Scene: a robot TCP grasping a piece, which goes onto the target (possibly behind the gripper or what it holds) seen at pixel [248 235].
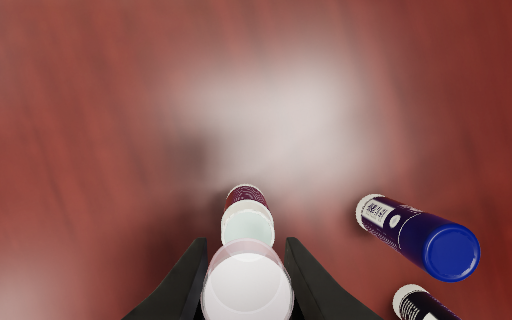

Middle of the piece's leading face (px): [245, 276]
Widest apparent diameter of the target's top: 54 px
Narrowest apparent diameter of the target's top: 52 px
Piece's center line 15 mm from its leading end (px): [246, 288]
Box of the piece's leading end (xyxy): [207, 237, 283, 314]
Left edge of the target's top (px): [221, 236]
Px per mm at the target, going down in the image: 2.4
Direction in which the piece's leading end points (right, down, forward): [-0.05, 0.06, 1.00]
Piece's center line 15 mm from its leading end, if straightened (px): [246, 293]
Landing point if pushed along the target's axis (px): [244, 247]

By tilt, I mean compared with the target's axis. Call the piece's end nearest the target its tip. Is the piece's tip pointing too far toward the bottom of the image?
Yes

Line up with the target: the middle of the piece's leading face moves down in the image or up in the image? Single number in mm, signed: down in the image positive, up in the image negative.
-5.0

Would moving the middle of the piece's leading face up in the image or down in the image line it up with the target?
Up
